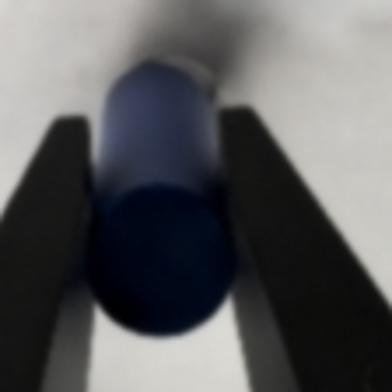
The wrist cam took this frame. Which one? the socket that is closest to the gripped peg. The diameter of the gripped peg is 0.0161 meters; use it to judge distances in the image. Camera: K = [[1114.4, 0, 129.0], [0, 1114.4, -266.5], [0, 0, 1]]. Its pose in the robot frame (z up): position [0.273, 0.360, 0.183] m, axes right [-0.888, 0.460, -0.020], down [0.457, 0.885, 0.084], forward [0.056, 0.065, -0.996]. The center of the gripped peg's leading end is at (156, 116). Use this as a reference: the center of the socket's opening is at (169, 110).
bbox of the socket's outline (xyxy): [114, 56, 225, 164]
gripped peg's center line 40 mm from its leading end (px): (158, 227)
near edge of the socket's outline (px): (168, 56)
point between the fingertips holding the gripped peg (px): (144, 142)
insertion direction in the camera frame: [0.02, -0.08, 1.00]
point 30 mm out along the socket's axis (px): (173, 212)
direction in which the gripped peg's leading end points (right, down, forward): [0.02, 0.03, 1.00]
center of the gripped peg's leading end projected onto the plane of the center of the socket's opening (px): (156, 109)
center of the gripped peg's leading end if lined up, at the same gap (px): (170, 117)
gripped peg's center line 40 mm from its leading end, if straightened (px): (157, 267)
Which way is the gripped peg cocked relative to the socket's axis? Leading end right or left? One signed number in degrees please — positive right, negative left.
0
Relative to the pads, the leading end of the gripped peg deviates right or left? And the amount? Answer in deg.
right, 1°
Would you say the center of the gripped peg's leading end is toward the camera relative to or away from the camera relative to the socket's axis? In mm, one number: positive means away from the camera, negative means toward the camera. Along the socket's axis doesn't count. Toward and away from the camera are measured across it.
-0.2
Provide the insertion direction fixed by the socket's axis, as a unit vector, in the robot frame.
[0.00, 0.00, -1.00]
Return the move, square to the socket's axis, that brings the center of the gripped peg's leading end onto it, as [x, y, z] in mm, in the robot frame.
[-1.8, 1.0, 0.0]
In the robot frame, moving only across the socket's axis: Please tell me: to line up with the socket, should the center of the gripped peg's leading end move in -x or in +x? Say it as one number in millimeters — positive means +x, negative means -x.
-1.8
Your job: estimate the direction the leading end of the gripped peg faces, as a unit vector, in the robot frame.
[0.06, 0.10, -0.99]
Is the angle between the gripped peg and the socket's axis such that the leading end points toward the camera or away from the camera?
away
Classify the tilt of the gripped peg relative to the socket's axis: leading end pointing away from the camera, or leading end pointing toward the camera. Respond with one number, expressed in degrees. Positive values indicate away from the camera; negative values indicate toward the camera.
7
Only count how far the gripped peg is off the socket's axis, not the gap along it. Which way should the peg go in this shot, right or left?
It should go right.
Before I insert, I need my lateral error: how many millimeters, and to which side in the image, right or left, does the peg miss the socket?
2.0 mm, left
